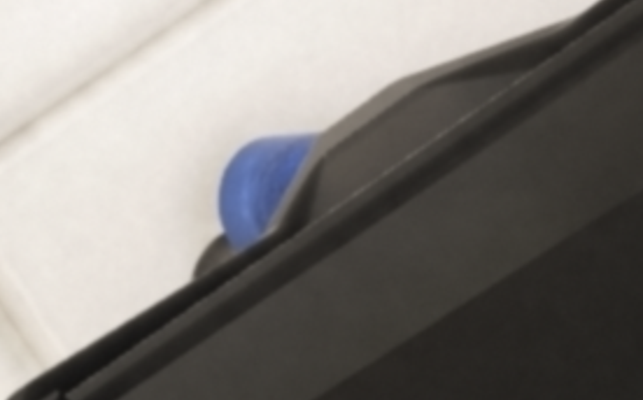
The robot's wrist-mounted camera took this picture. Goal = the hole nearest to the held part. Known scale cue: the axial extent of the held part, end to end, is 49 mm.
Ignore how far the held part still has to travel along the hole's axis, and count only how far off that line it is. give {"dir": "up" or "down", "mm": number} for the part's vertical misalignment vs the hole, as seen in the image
{"dir": "up", "mm": 11.0}

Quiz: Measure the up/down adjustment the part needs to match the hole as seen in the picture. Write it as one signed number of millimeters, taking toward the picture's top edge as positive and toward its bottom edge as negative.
-11.0 mm

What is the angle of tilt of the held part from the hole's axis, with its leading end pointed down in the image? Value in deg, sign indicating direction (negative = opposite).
1.3

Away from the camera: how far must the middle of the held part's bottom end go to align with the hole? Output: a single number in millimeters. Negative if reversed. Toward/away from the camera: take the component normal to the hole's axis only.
3.0

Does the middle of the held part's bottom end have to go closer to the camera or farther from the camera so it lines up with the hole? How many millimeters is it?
farther, 3.0 mm
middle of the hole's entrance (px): (252, 291)
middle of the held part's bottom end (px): (274, 202)
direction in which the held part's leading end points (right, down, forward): [-0.42, 0.01, 0.91]
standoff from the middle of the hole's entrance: 9.6 mm
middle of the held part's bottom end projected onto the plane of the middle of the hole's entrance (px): (240, 201)
